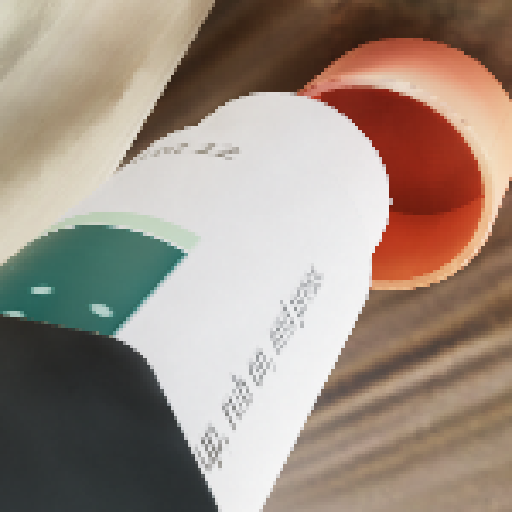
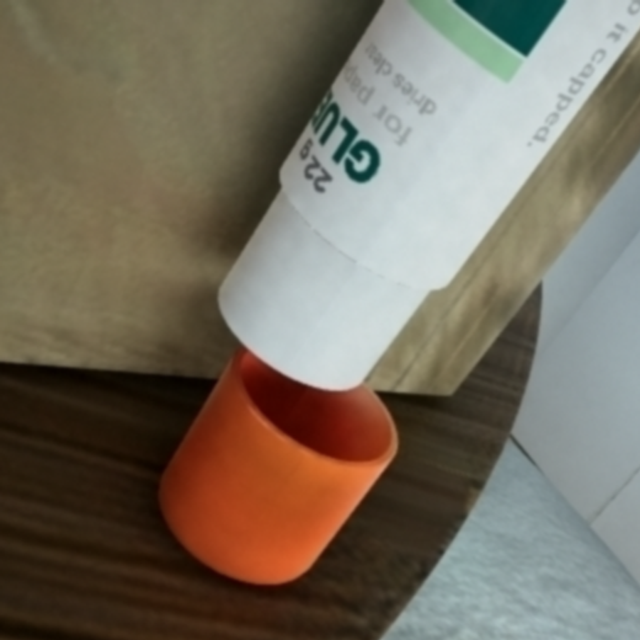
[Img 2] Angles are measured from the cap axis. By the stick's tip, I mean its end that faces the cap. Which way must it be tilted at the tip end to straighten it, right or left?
right

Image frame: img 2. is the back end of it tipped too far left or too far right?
right

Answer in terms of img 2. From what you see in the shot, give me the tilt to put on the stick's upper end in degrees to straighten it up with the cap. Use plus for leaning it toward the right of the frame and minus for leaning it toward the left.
-2°

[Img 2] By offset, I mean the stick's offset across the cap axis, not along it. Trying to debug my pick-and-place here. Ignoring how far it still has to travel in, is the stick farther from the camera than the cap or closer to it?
Farther

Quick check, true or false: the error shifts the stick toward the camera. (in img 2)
False

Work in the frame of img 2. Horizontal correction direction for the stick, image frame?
right

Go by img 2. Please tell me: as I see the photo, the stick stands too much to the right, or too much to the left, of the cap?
Too much to the left

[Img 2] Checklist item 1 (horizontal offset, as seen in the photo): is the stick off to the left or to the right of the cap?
Left
